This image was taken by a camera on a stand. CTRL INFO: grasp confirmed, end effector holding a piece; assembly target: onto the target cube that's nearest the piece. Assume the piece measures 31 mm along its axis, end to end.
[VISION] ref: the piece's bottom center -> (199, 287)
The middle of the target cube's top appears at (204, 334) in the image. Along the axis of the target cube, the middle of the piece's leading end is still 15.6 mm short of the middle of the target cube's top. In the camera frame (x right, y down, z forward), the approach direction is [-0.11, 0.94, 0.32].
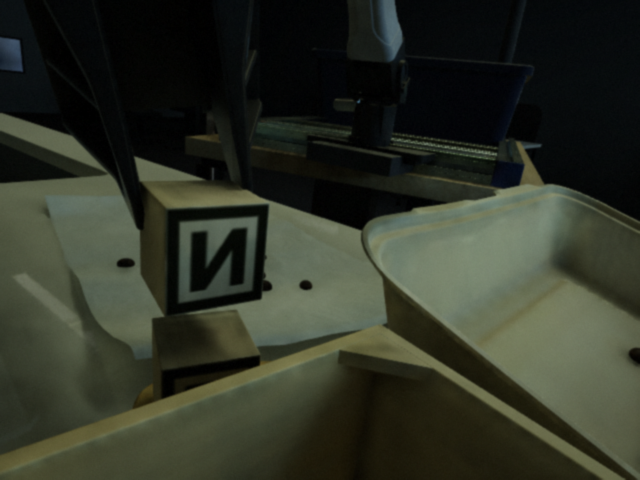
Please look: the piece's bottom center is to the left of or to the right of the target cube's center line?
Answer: Left
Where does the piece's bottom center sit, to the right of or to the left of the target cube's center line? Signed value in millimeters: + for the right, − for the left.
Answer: -2
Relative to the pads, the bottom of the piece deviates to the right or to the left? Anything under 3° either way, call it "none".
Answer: Left
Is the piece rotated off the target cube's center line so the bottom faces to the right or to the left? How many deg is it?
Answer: 0°
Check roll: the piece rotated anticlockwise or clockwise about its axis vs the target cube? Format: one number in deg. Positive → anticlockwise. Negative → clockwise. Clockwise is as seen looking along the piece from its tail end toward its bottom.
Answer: 8
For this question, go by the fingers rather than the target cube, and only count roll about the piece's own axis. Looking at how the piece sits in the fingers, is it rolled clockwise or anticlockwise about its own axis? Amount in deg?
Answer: 11° anticlockwise
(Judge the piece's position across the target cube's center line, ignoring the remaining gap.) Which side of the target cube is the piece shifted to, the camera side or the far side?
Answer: The far side, 2 mm.
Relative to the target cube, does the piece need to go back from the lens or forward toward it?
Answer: Forward toward the lens, 2 mm.
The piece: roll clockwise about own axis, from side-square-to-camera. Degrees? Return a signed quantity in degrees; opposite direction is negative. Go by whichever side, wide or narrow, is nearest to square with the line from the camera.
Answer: -19
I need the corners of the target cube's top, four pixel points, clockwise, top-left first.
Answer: (151, 317), (237, 308), (261, 353), (160, 369)
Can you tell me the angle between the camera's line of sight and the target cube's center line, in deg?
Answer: 58
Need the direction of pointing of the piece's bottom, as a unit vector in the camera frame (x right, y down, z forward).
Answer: [-0.11, 0.94, 0.33]
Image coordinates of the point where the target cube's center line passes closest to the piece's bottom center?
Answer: (205, 290)
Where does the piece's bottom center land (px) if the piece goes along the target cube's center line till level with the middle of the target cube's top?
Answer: (198, 330)
